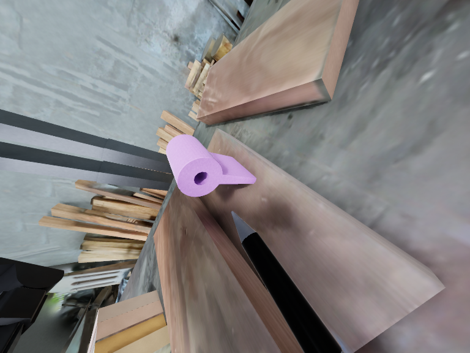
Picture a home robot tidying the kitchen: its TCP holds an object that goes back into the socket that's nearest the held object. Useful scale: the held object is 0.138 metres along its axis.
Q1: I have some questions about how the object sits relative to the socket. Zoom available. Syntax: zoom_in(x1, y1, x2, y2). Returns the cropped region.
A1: zoom_in(160, 130, 300, 270)
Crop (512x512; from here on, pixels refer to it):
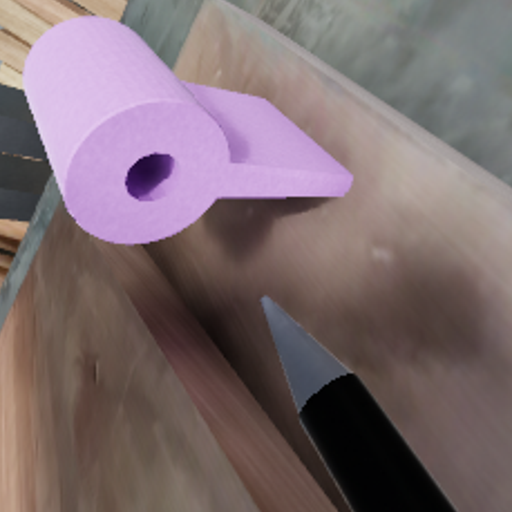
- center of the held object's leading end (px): (264, 298)
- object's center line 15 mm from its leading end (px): (335, 407)
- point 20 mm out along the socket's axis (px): (205, 260)
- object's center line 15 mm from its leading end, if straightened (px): (336, 403)
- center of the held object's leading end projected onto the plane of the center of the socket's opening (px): (178, 174)
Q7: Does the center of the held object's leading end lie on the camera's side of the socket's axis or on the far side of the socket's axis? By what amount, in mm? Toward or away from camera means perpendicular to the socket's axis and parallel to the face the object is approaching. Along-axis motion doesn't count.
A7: 2.1 mm to the far side
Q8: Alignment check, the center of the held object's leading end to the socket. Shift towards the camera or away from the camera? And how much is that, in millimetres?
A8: 2.1 mm towards
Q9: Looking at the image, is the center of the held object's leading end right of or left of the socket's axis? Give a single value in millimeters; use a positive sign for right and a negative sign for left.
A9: 3.5
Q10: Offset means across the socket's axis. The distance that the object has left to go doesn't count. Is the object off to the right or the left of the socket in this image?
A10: The right
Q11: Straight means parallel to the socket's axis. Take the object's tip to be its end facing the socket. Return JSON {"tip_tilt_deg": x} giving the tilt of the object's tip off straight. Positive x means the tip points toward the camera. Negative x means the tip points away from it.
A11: {"tip_tilt_deg": 3}
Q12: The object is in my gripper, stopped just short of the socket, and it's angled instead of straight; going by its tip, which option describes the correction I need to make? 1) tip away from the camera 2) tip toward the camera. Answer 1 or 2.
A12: 1
